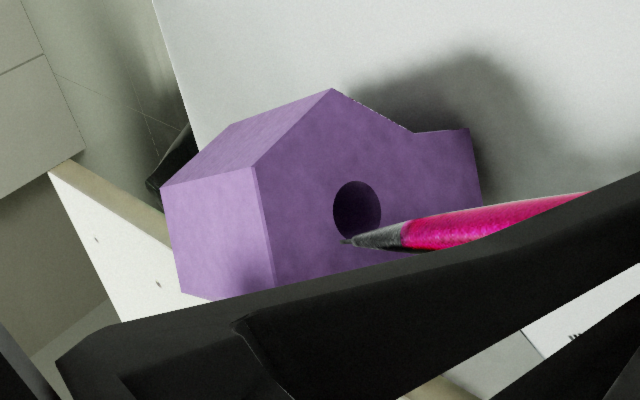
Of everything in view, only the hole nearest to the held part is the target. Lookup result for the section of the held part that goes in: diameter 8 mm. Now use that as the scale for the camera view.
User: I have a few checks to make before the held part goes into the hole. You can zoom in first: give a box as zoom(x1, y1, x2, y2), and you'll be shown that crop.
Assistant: zoom(230, 110, 450, 330)
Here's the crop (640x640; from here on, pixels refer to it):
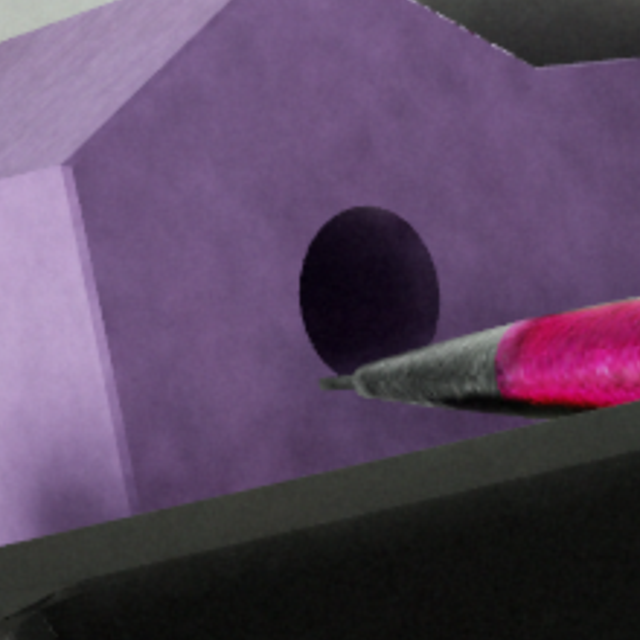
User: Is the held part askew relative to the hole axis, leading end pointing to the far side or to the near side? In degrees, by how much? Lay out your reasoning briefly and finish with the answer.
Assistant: Leading end at (323, 384)
20 mm back along its center line: (520, 369)
If it were straight, that would be at (515, 378)
The difference has a component of 5.9 px to the far side
At about 11.4 px/mm, that's 5.9 / 11.4 = 0.5 mm
Its rear end leans asin(0.5 / 20) = 1° that way, so its leading end points to the near side
=> Near side, 1°
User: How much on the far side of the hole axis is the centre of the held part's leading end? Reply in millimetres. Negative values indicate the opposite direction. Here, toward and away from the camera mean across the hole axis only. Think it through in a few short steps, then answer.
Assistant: Leading end at (323, 384), hole at (371, 296)
Gap along the axis ≈ 0.8 mm
Pushed straight in, it lands at (316, 384)
Its miss has a component of 60.3 px to the near side
Scale that way ≈ 10.59 px/mm
Offset = 60.3 / 10.59 = 5.7 mm
=> -5.7
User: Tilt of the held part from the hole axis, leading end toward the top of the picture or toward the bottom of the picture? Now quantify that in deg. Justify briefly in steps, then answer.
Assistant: Leading end at (323, 384)
20 mm back along its center line: (520, 369)
If it were straight, that would be at (515, 378)
The difference has a component of 8.0 px toward the top of the picture
At about 15.67 px/mm, that's 8.0 / 15.67 = 0.5 mm
Its rear end leans asin(0.5 / 20) = 1° that way, so its leading end points toward the bottom of the picture
=> Down, 1°
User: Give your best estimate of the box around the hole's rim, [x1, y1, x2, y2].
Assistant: [299, 206, 439, 386]
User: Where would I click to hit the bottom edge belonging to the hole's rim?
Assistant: (377, 386)
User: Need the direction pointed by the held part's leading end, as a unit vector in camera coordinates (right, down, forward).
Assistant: [-0.60, 0.10, 0.79]
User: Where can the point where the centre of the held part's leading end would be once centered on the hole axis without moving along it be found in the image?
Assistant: (378, 295)
